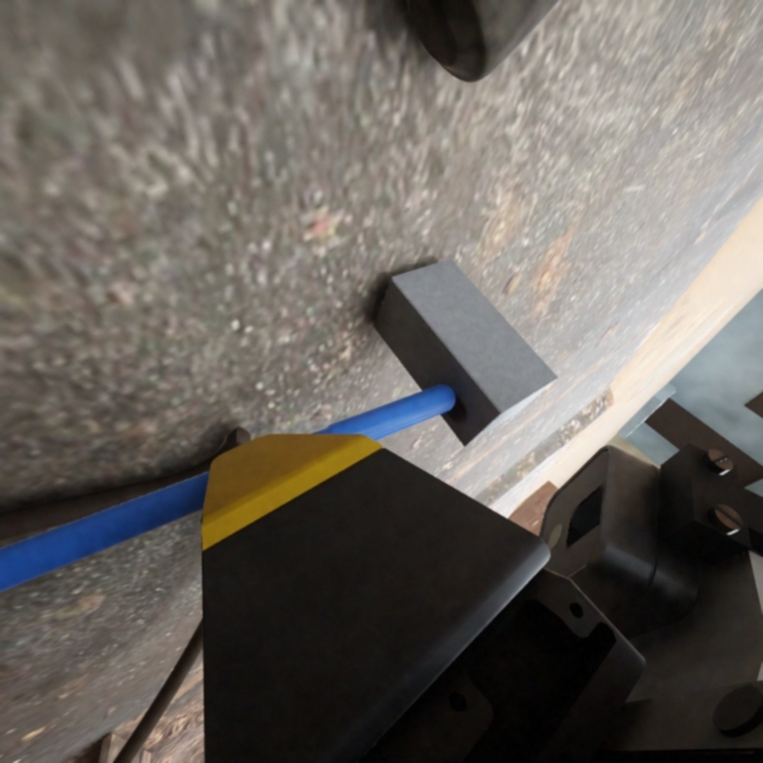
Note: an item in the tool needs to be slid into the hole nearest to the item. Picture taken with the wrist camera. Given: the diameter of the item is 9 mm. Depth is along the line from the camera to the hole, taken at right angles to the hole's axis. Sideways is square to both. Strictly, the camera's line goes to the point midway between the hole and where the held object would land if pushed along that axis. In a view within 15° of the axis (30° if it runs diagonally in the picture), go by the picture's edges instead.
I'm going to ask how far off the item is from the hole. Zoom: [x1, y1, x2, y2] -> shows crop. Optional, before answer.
[380, 350, 490, 460]
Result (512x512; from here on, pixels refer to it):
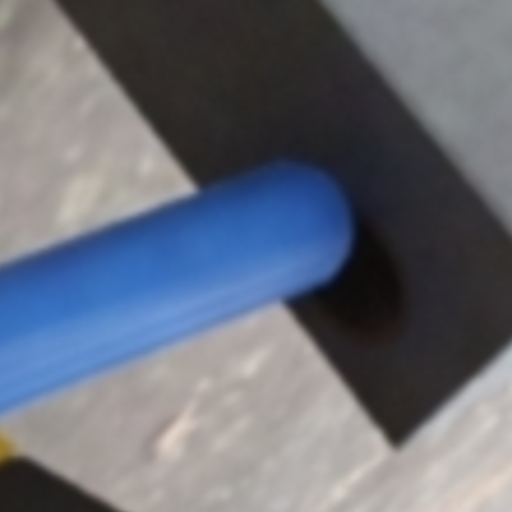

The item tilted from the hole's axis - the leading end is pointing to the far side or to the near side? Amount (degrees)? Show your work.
Leading end at [320, 214]
20 mm back along its center line: [87, 304]
If it were straight, that would be at [105, 331]
The difference has a component of 4.6 px to the far side
At about 7.54 px/mm, that's 4.6 / 7.54 = 0.6 mm
Its rear end leans asin(0.6 / 20) = 2° that way, so its leading end points to the near side
Final answer: near side, 2°

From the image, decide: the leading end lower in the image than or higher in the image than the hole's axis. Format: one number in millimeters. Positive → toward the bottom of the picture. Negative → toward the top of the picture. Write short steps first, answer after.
Leading end at [320, 214], hole at [348, 271]
Gap along the axis ≈ 1.3 mm
Pushed straight in, it lands at [332, 207]
Its miss has a component of 63.4 px toward the top of the picture
Scale that way ≈ 14.1 px/mm
Offset = 63.4 / 14.1 = 4.5 mm
Final answer: -4.5

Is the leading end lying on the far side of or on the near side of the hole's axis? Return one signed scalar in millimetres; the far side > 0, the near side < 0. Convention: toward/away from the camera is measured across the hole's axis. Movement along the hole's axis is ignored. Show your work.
Leading end at [320, 214], hole at [348, 271]
Gap along the axis ≈ 1.3 mm
Pushed straight in, it lands at [332, 207]
Its miss has a component of 18.0 px to the near side
Scale that way ≈ 8.54 px/mm
Offset = 18.0 / 8.54 = 2.1 mm
Final answer: -2.1

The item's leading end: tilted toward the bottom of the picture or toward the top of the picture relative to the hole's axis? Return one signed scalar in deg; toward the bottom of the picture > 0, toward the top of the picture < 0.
+6
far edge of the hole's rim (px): [312, 290]
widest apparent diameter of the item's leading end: 121 px
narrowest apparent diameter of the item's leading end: 69 px
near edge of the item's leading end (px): [351, 195]
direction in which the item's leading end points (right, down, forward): [0.85, -0.28, 0.45]
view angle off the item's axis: 55°
